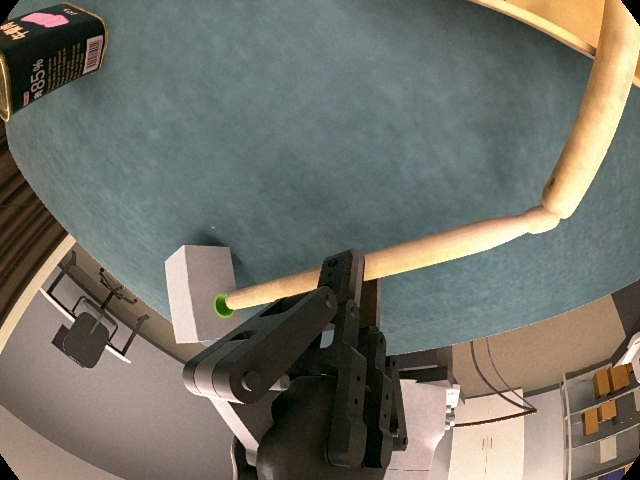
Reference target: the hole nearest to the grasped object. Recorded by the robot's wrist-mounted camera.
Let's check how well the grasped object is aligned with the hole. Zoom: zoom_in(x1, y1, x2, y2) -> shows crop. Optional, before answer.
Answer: zoom_in(190, 240, 290, 340)
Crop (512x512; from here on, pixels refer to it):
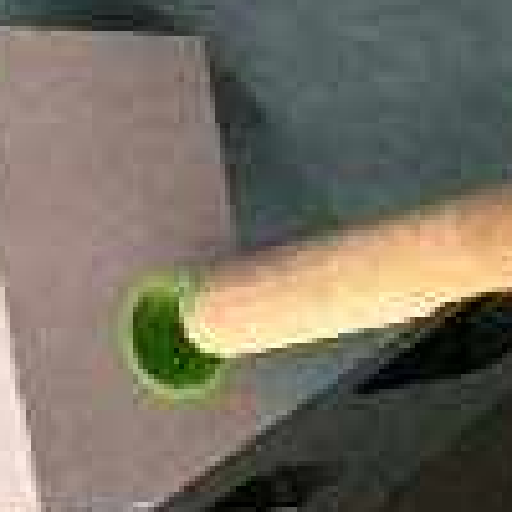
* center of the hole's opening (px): (177, 334)
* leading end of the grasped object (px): (208, 313)
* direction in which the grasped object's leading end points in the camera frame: [-0.81, 0.28, 0.52]
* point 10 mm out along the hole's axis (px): (207, 326)
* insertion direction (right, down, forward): [-0.75, 0.33, 0.57]
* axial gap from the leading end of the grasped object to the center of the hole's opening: 2.5 mm
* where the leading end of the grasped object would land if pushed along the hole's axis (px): (201, 315)
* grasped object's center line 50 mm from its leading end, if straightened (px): (389, 256)
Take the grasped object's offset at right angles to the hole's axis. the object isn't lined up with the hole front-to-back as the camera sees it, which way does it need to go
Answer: forward, toward the camera
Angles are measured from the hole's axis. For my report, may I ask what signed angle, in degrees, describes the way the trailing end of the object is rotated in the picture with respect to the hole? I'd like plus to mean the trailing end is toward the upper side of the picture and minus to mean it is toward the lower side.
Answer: -3°
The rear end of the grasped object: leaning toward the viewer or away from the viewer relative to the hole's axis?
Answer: away
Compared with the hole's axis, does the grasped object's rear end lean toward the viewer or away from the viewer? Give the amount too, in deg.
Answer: away, 4 degrees
